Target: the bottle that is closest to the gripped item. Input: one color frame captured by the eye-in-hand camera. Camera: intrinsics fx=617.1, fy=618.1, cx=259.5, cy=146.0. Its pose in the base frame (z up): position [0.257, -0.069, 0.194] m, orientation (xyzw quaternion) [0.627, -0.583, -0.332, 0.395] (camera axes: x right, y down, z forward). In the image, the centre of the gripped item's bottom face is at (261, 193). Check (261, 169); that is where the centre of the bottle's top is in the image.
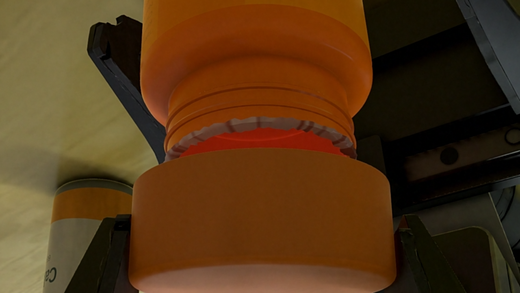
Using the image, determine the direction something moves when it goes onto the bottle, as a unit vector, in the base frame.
[0.00, 0.00, -1.00]

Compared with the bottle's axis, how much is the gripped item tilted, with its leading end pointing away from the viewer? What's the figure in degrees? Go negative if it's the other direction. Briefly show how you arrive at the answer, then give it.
If it were straight, the gripped item would be seen about 66° from end-on
It's seen about 73° from end-on
Its back end leans 73 - 66 = 7° away from the viewer, so its leading end points toward the viewer
Answer: -7

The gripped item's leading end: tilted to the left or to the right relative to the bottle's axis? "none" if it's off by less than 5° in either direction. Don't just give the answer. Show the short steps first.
Leading end at (261, 193)
10 mm back along its center line: (262, 242)
If it were straight, that would be at (263, 241)
The difference has a component of 2.0 px to the left
At about 5.2 px/mm, that's 2.0 / 5.2 = 0.4 mm
Its back end leans asin(0.4 / 10) = 2° that way, so its leading end points to the right
Answer: none

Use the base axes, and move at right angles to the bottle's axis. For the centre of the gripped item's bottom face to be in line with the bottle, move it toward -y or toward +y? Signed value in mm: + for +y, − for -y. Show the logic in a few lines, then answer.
Move to the right ≈ 0.3 mm, along [0.12, -0.99, 0.00]
Move away from the viewer ≈ 3.3 mm, along [-0.99, -0.12, 0.00]
y: 0.3 × -0.99 + 3.3 × -0.12 = -0.7 mm
Answer: -0.7

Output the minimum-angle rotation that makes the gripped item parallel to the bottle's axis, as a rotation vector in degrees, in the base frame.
[1, 6, 0]

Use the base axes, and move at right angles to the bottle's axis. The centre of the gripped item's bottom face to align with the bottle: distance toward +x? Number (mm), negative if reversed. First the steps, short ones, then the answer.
Move to the right ≈ 0.3 mm, along [0.12, -0.99, 0.00]
Move away from the viewer ≈ 3.3 mm, along [-0.99, -0.12, 0.00]
x: 0.3 × 0.12 + 3.3 × -0.99 = -3.2 mm
Answer: -3.2

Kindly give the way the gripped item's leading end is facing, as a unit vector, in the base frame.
[0.11, -0.02, -0.99]

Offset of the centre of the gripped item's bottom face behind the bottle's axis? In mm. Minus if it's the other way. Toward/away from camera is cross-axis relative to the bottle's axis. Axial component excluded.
-3.3

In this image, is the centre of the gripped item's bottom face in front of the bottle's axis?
yes

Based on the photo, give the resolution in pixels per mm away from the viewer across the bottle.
2.1

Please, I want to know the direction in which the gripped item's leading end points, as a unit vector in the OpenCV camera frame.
[-0.01, -0.93, 0.37]

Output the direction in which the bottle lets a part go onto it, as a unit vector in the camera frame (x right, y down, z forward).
[-0.04, -0.88, 0.47]

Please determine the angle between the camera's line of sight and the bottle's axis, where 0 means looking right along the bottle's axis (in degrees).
64°

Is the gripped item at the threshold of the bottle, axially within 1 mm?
no

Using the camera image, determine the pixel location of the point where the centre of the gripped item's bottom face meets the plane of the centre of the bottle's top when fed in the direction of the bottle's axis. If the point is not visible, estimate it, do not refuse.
(259, 162)

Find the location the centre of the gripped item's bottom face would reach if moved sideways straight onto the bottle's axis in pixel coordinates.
(263, 199)
